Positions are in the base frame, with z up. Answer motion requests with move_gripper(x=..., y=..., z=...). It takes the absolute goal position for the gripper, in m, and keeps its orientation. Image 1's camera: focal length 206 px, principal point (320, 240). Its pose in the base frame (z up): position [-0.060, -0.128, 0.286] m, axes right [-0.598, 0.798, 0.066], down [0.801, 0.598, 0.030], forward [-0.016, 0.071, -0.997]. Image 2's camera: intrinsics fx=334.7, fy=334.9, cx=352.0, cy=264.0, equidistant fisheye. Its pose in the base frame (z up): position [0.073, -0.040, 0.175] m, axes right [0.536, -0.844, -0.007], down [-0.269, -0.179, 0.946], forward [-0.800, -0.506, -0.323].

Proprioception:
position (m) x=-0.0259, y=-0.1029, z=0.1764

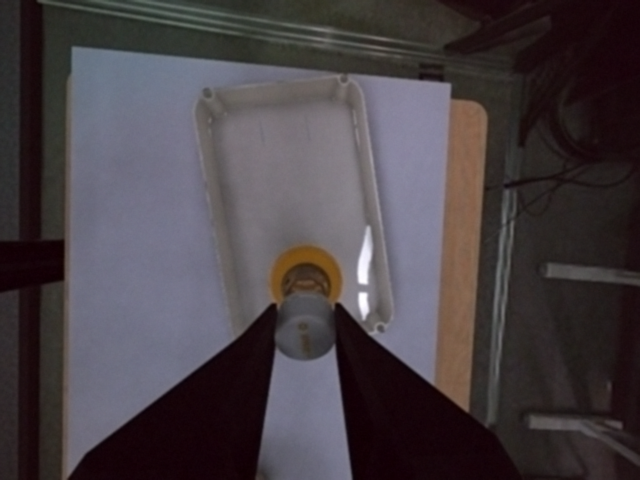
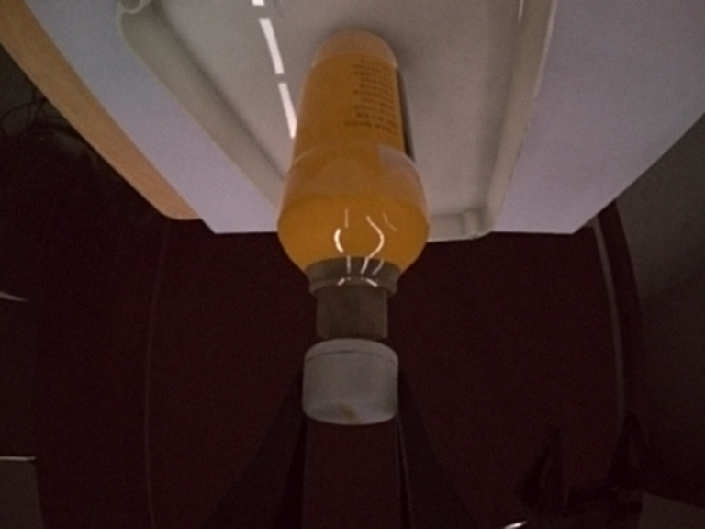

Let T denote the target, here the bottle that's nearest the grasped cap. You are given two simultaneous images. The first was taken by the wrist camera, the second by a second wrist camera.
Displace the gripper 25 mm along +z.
move_gripper(x=-0.0259, y=-0.1029, z=0.2014)
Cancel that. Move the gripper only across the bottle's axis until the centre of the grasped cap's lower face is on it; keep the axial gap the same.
move_gripper(x=-0.0305, y=-0.1062, z=0.1764)
